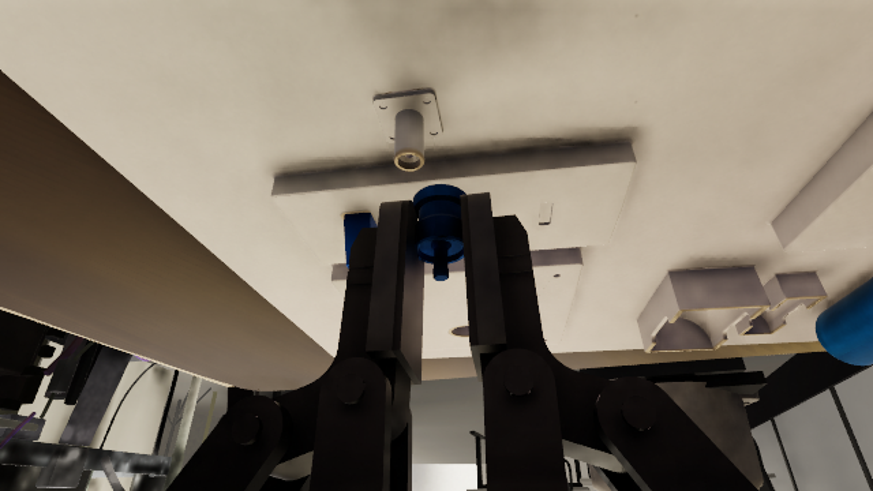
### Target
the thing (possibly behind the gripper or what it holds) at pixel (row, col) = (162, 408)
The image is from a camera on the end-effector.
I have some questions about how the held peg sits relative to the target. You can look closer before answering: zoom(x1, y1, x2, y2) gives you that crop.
zoom(310, 140, 550, 380)
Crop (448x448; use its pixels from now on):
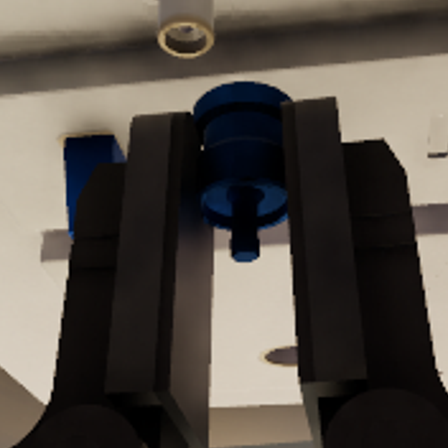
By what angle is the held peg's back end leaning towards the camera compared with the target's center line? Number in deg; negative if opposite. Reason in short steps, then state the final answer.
If it were straight, the held peg would be seen about 55° from end-on
It's seen about 54° from end-on
Its back end leans 55 - 54 = 1° closer to the camera, so its leading end points farther from the camera
So: 1
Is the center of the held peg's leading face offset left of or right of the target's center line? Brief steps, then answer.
Leading end at (245, 110), target at (185, 40)
Gap along the axis ≈ 13.5 mm
Pushed straight on, it lands at (244, 32)
Its miss has a component of 58.8 px right
Scale that way ≈ 7.0 px/mm
Offset = 58.8 / 7.0 = 8.4 mm
So: right
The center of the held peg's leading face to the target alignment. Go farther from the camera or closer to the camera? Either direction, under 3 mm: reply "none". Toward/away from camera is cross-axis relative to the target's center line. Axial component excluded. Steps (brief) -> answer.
Leading end at (245, 110), target at (185, 40)
Gap along the axis ≈ 13.5 mm
Pushed straight on, it lands at (244, 32)
Its miss has a component of 9.1 px closer to the camera
Scale that way ≈ 4.56 px/mm
Offset = 9.1 / 4.56 = 2.0 mm
So: none
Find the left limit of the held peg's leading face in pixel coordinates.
(192, 109)
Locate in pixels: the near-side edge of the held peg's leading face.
(247, 78)
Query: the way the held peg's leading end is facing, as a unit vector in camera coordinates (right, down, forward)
[0.00, -0.87, 0.50]
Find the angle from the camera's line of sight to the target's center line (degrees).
50
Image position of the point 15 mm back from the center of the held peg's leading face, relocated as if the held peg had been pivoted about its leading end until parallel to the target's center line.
(246, 208)
